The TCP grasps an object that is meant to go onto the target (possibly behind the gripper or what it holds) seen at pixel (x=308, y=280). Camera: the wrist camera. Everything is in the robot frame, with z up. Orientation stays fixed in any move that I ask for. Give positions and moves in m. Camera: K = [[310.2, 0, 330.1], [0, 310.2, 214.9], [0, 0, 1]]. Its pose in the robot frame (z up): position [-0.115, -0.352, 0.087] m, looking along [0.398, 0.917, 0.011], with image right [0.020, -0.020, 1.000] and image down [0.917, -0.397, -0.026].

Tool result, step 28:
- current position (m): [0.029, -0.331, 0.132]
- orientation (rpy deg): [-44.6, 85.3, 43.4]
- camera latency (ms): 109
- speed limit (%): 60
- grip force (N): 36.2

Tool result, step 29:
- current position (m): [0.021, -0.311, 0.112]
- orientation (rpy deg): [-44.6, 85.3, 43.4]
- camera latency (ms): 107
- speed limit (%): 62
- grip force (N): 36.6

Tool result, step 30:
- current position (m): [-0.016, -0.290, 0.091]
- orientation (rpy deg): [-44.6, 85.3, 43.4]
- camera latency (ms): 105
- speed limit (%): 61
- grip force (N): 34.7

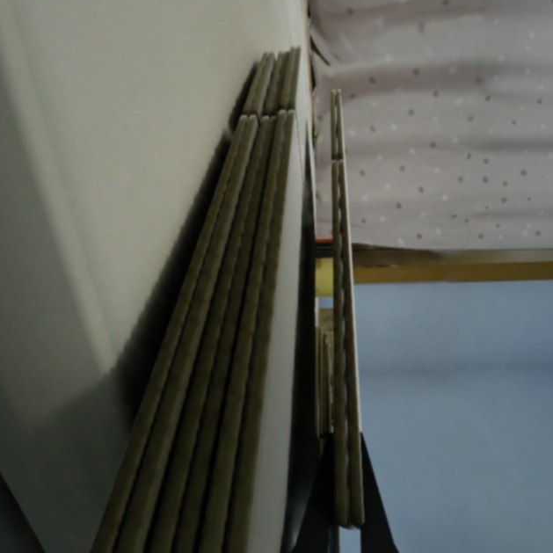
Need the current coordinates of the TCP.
[-0.016, -0.290, 0.091]
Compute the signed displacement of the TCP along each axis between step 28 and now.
[-0.045, 0.041, -0.041]
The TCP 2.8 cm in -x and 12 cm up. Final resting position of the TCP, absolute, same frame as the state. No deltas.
[-0.044, -0.290, 0.211]
